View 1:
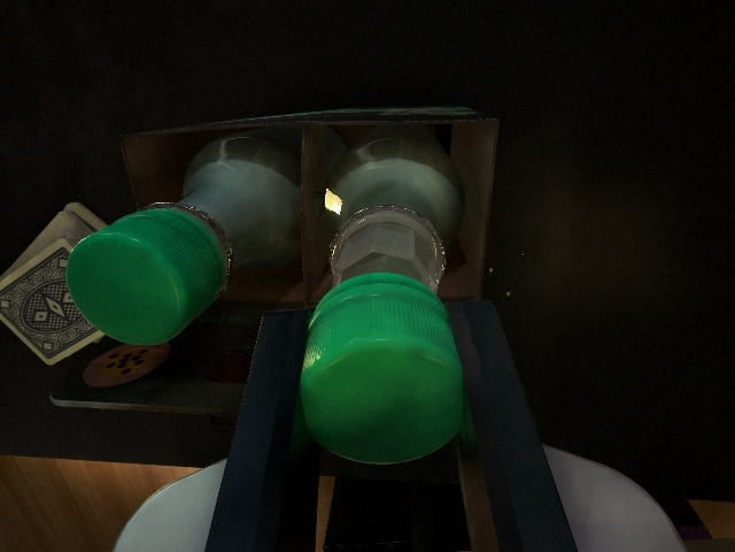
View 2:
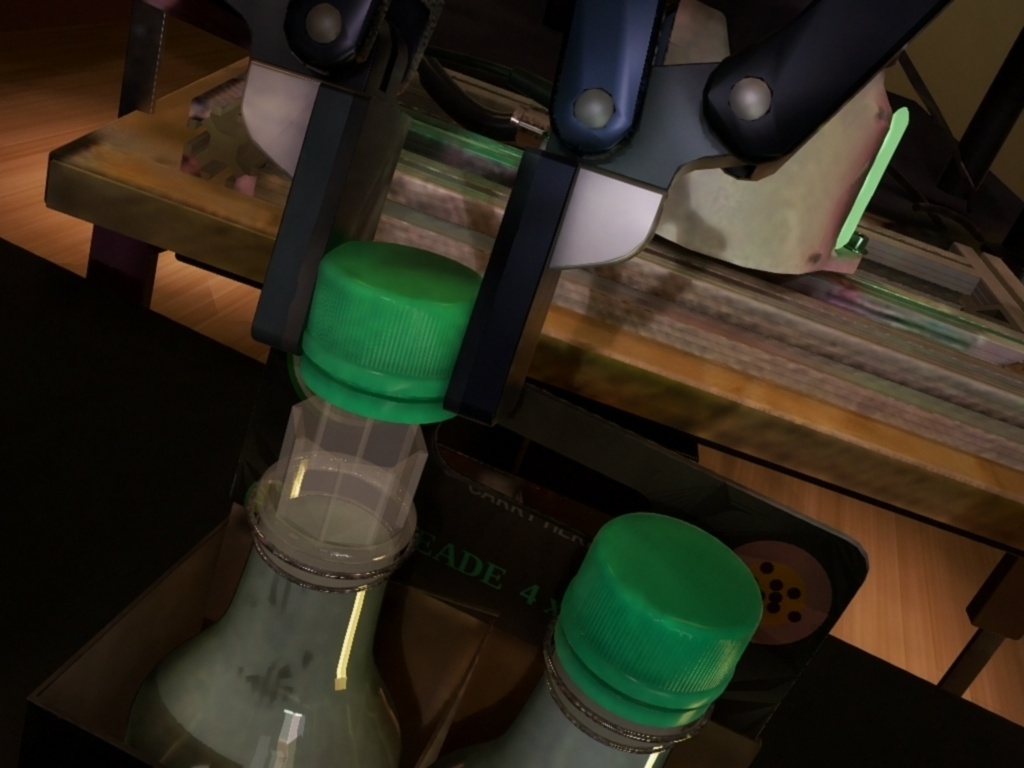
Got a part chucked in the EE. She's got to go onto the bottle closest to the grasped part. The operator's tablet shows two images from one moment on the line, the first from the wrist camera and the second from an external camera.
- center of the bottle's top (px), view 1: [382, 295]
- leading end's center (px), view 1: [379, 332]
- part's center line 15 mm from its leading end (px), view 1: [383, 394]
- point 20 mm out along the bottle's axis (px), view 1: [374, 358]
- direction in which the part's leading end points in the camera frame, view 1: [-0.01, -0.49, 0.87]
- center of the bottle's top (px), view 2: [360, 430]
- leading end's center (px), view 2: [384, 383]
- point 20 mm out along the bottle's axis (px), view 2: [395, 313]
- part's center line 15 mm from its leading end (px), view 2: [405, 290]
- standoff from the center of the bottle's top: 6.4 mm
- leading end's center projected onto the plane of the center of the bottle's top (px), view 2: [373, 418]
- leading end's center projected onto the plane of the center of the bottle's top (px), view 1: [381, 314]
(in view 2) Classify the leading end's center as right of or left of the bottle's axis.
right
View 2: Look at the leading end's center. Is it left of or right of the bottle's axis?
right
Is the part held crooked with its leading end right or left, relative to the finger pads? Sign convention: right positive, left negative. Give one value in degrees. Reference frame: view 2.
1
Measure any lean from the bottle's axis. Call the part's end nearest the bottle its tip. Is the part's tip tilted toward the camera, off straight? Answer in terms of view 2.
Yes.
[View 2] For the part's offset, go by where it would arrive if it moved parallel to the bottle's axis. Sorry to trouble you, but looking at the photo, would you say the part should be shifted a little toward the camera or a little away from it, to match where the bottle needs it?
toward
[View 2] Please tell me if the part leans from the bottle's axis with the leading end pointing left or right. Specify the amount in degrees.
right, 4 degrees
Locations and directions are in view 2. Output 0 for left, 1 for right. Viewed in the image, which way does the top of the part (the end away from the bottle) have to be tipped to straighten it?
1
